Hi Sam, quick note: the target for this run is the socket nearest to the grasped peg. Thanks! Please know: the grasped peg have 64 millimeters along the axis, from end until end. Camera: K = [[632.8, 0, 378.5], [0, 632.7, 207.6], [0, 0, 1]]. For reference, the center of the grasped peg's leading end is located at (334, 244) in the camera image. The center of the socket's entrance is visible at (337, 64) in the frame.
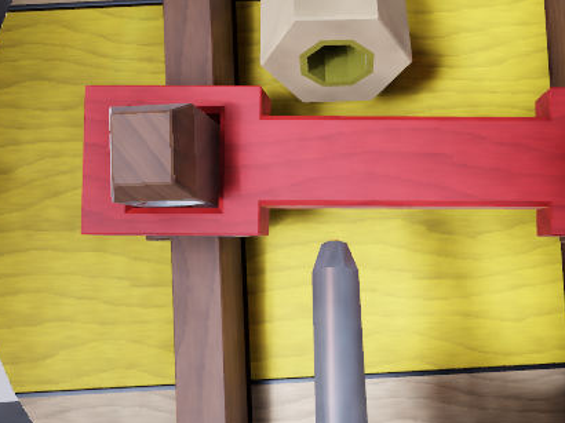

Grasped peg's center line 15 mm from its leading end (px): (338, 341)
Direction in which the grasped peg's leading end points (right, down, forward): [-0.07, -0.91, 0.41]
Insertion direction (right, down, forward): [-0.07, -0.91, 0.42]
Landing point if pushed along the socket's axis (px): (325, 54)
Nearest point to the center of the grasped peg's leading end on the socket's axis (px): (347, 250)
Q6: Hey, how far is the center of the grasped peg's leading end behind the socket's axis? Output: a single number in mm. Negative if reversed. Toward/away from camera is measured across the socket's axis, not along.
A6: -3.0
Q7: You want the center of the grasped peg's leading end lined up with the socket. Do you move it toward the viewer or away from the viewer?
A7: Away
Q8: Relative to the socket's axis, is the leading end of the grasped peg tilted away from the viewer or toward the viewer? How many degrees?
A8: 0.2° toward
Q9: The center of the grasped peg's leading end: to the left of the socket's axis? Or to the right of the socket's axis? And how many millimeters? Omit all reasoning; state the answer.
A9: 2.0 mm left
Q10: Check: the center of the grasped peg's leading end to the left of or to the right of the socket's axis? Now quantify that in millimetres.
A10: 2.0 mm left
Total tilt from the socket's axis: 0.2°
